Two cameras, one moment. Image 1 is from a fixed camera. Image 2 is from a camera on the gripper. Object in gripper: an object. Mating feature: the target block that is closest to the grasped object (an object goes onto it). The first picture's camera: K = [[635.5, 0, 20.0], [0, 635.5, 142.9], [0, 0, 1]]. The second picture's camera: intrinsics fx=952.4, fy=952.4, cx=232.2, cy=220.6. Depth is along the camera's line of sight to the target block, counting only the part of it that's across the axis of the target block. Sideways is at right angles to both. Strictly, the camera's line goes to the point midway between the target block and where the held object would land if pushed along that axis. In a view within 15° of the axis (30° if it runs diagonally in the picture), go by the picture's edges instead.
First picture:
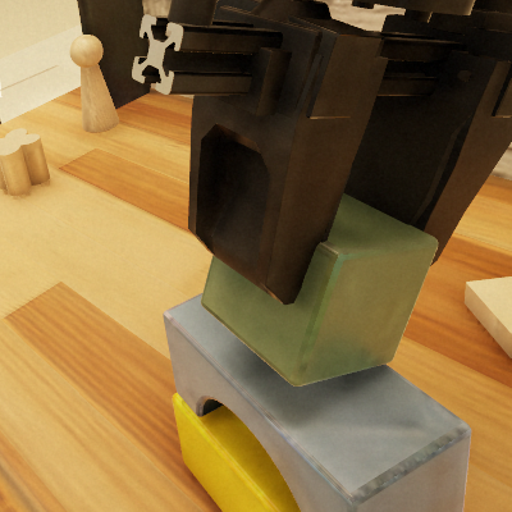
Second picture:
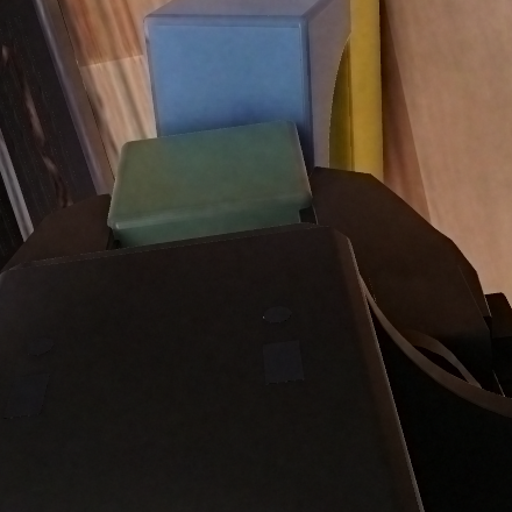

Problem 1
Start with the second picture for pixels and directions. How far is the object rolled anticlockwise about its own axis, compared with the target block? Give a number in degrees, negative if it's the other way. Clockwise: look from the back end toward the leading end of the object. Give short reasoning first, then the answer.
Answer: Across its leading end, its midline runs from [136, 215] to [303, 192]
Matched to the target block, that would run from [135, 211] to [303, 196]
So it's rolled about 3° anticlockwise
=> 3

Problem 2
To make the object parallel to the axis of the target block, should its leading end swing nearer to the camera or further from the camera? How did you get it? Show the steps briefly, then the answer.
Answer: Leading end at [219, 203]
10 mm back along its center line: [220, 231]
If it were straight, that would be at [197, 229]
The difference has a component of 11.2 px nearer to the camera
At about 5.05 px/mm, that's 11.2 / 5.05 = 2.2 mm
Its back end leans asin(2.2 / 10) = 13° that way, so its leading end points further from the camera
=> Nearer

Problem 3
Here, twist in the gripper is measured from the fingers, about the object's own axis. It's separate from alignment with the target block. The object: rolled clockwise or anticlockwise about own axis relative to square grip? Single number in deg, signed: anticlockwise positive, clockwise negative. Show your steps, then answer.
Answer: Across its leading end, its midline runs from [136, 215] to [303, 192]
Square in the fingers, that would run from [136, 215] to [303, 191]
So it's rolled about 1° clockwise
=> -1

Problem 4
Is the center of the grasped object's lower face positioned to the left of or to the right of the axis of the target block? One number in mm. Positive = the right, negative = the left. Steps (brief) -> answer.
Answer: Leading end at [219, 203], target block at [234, 184]
Gap along the axis ≈ 7.4 mm
Pushed straight on, it lands at [234, 186]
Its miss has a component of 1.0 px to the right
Scale that way ≈ 5.64 px/mm
Offset = 1.0 / 5.64 = 0.2 mm
=> 0.2

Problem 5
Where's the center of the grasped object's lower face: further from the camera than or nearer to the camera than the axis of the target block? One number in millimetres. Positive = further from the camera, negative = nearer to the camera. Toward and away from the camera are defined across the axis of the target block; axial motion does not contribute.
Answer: 0.2

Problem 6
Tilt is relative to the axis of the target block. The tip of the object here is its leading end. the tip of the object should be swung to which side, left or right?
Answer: right

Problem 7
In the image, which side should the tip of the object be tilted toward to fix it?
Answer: Right

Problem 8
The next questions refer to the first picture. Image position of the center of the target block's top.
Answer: [292, 358]

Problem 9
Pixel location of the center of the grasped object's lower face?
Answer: [291, 334]

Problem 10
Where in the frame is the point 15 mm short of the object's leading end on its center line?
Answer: [311, 273]

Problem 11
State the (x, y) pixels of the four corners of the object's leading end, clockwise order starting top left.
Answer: [196, 305], [289, 289], [394, 365], [293, 391]

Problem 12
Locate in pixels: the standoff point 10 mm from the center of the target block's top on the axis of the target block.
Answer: [289, 324]

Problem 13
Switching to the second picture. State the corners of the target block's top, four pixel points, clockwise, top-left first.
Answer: [139, 15], [306, 17], [321, 338], [176, 319]

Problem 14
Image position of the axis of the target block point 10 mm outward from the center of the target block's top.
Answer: [213, 208]

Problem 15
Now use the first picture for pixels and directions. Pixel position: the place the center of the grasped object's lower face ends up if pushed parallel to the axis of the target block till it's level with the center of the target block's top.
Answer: [293, 359]
